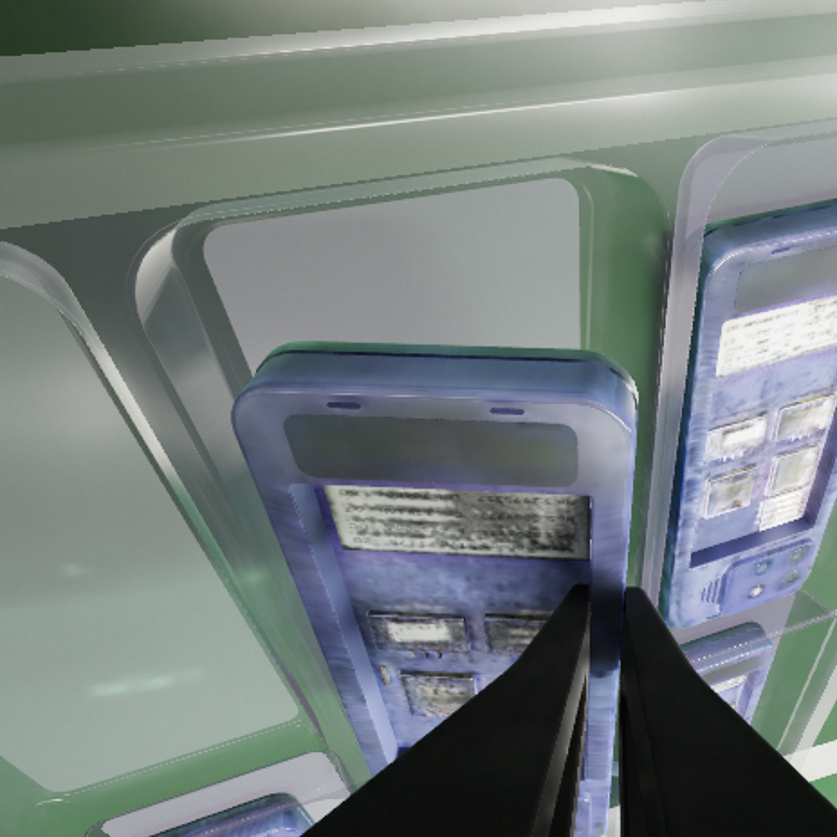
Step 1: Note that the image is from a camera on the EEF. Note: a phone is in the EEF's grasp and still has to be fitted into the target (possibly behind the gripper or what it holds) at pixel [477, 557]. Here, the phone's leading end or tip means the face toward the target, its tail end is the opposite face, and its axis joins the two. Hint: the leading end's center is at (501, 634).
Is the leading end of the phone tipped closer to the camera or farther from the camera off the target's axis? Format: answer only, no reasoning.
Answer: farther

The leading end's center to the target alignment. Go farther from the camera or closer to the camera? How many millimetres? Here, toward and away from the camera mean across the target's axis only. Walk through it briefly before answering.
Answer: Leading end at (501, 634), target at (477, 557)
Gap along the axis ≈ 22.5 mm
Pushed straight in, it lands at (473, 556)
Its miss has a component of 2.9 px closer to the camera
Scale that way ≈ 2.95 px/mm
Offset = 2.9 / 2.95 = 1.0 mm
Answer: 1.0 mm farther

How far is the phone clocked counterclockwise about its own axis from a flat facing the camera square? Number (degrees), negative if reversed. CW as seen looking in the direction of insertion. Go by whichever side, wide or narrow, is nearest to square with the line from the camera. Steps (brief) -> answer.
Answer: Across its leading end, its midline runs from (353, 626) to (651, 641)
Square to the camera, that would run from (350, 609) to (647, 658)
So it's rolled about 11° counterclockwise
Answer: 11

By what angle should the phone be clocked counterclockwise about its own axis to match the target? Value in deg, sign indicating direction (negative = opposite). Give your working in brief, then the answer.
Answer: Across its leading end, its midline runs from (353, 626) to (651, 641)
Matched to the target, that would run from (354, 628) to (651, 639)
So it's rolled about 1° clockwise
Answer: 1

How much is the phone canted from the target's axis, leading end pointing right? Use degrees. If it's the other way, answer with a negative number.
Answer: 24

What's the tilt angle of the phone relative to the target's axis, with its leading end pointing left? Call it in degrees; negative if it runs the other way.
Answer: -24

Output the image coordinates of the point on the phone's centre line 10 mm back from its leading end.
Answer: (493, 675)

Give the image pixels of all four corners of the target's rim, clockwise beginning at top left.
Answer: (89, 234), (676, 152), (629, 684), (371, 774)

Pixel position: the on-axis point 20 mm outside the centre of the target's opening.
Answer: (502, 625)

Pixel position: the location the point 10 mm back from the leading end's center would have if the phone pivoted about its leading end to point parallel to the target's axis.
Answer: (515, 674)
